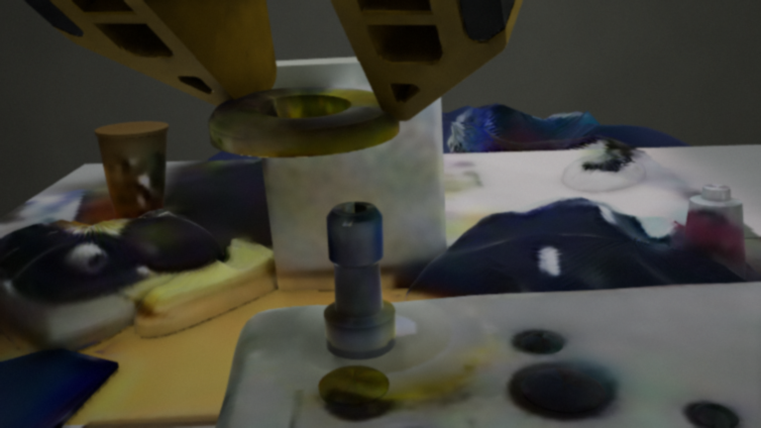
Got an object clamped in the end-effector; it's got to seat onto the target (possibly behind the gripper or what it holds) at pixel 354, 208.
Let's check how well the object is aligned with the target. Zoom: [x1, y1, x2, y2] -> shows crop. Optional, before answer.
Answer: [140, 30, 420, 310]
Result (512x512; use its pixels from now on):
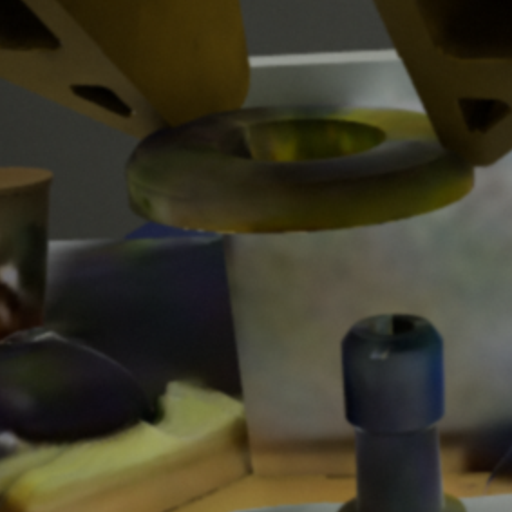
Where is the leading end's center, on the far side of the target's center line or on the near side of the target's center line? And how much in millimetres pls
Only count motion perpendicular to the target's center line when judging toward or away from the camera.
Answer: far side, 2.2 mm
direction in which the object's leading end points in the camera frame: [0.03, 0.94, 0.34]
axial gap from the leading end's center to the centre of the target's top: 15.1 mm
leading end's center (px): (303, 189)
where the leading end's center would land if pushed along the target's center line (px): (311, 324)
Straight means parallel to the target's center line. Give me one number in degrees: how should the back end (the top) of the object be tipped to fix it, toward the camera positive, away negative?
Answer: -2°
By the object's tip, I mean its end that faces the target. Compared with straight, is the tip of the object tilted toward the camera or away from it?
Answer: The tip is tilted 2° away from the camera.
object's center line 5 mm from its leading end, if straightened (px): (300, 143)
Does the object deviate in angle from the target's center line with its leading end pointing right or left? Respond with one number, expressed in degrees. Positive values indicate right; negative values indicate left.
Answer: 1
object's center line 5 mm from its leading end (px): (299, 143)
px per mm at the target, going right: 9.2
